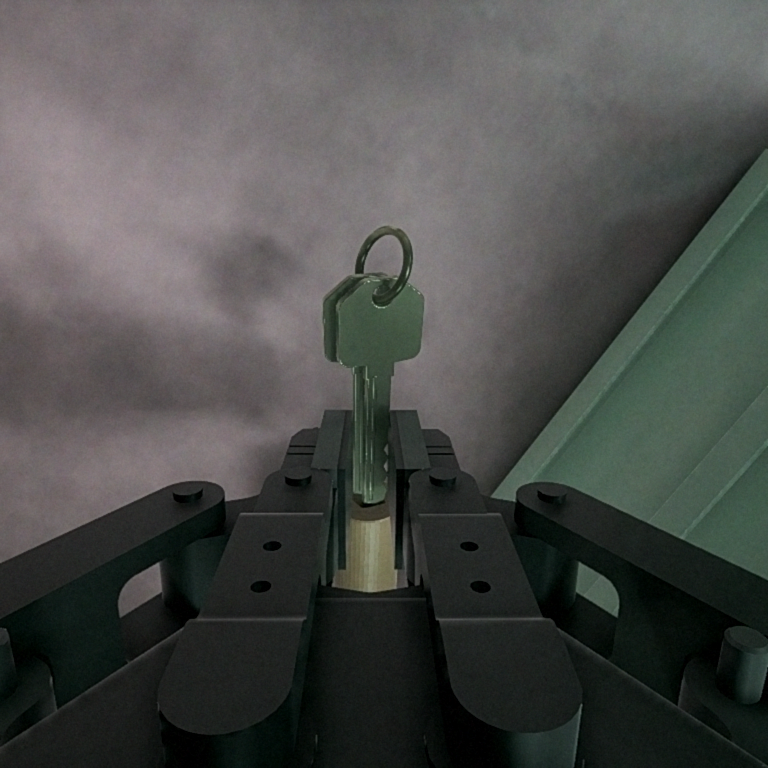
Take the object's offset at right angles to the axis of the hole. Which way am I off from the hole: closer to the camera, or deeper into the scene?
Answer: Closer to the camera.
